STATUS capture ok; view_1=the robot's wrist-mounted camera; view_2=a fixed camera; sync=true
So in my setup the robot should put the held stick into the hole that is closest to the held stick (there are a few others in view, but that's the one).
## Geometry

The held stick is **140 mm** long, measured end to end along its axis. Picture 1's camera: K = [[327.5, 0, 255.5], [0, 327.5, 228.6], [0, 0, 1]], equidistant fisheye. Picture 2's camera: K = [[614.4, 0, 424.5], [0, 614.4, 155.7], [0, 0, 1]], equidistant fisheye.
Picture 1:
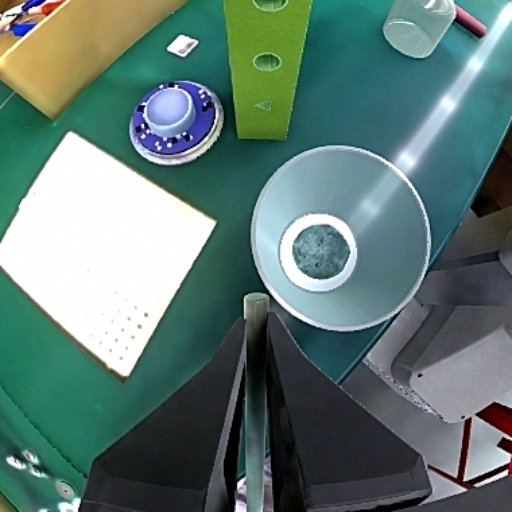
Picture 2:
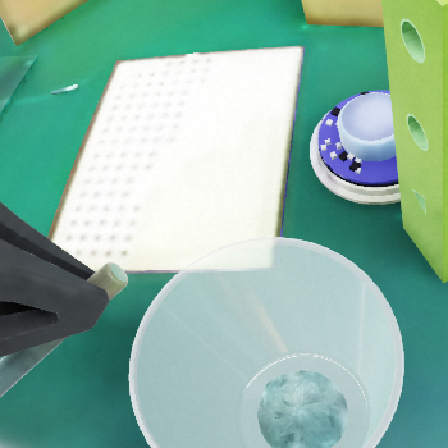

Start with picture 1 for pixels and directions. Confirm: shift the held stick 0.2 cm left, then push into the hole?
Not yet. That move goes the wrong way. Swing the held stick's tail end 19.0° closer to the camera, pivoting on its leading end. Shift the held stick 0.2 cm right. Then push it straight in.
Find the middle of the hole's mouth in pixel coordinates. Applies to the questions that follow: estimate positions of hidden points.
(267, 62)
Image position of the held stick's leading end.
(256, 295)
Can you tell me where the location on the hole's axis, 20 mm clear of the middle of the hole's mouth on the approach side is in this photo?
(266, 100)
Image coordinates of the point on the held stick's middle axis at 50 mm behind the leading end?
(255, 412)
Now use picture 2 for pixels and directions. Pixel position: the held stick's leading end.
(118, 272)
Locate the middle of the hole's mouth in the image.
(417, 132)
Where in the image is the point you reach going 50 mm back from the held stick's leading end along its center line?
(16, 363)
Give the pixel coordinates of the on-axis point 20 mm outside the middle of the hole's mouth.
(357, 161)
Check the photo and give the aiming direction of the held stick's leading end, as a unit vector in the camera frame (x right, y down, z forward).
[0.79, -0.61, 0.04]
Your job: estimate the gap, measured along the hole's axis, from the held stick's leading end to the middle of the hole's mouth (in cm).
9.5 cm
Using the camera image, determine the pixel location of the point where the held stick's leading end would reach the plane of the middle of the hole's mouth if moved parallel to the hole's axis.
(413, 127)
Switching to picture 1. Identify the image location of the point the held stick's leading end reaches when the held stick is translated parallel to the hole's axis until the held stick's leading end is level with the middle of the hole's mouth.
(261, 61)
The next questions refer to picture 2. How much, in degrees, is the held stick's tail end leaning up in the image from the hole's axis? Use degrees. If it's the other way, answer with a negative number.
-12.0
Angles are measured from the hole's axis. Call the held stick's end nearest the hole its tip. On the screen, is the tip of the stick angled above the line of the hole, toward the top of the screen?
Yes
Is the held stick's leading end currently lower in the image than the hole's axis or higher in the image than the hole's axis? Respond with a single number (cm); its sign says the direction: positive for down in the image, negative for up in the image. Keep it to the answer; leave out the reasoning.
-0.2
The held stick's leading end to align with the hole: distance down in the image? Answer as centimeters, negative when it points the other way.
+0.2
